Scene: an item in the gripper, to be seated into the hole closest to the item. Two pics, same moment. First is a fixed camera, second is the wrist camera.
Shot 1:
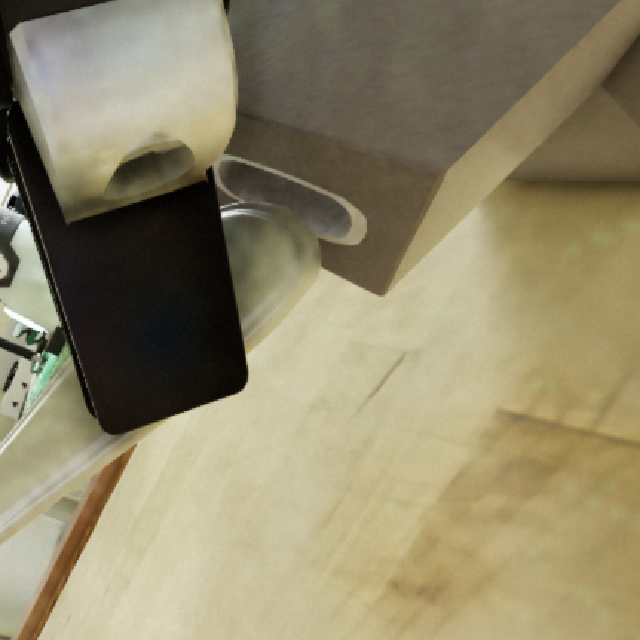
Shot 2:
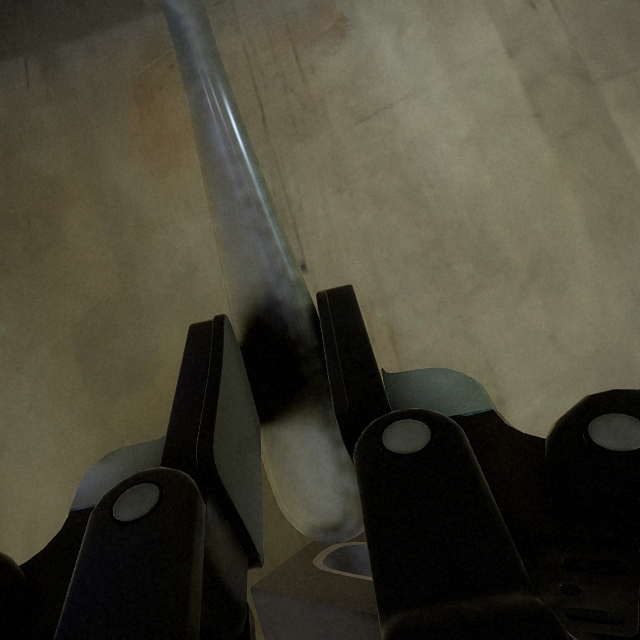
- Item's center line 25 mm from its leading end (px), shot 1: (174, 326)
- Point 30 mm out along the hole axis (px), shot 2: (337, 397)
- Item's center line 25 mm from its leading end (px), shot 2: (295, 404)
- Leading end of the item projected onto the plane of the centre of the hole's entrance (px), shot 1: (311, 189)
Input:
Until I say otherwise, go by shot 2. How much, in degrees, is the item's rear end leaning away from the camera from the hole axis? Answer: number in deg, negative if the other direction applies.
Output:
+1
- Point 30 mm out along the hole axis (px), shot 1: (158, 315)
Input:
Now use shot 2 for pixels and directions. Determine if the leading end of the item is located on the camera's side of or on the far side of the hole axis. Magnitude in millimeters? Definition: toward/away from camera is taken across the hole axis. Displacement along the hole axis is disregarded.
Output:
1 mm to the far side
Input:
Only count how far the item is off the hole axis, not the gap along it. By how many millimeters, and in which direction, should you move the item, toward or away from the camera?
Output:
1 mm toward the camera
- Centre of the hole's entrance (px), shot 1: (277, 197)
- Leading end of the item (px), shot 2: (334, 540)
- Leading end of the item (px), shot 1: (285, 215)
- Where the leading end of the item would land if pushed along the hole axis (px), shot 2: (343, 570)
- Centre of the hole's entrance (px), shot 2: (385, 561)
